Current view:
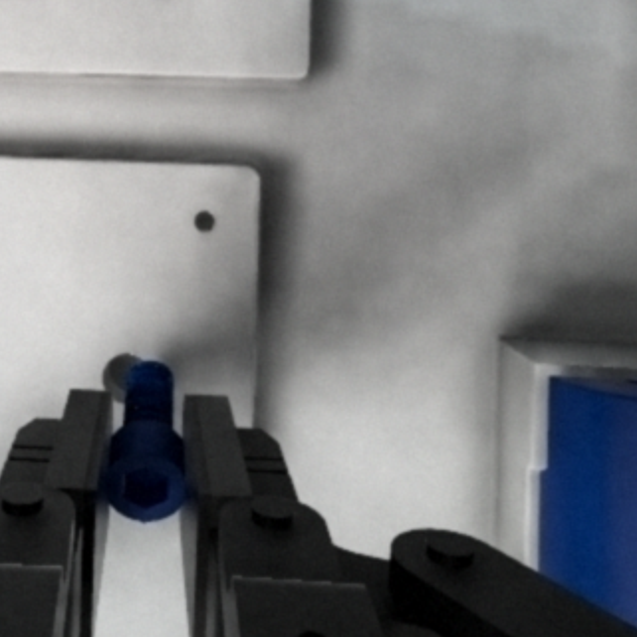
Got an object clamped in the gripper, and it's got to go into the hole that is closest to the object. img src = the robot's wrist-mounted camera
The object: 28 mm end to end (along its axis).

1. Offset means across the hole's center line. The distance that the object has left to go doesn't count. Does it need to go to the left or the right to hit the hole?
left
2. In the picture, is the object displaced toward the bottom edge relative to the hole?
No
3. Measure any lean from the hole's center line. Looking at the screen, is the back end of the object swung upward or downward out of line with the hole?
downward
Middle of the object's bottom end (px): (150, 378)
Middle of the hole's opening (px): (127, 378)
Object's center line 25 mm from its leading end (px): (145, 474)
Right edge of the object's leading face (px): (173, 378)
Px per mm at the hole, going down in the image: 5.6
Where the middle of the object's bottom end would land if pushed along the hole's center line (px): (152, 371)
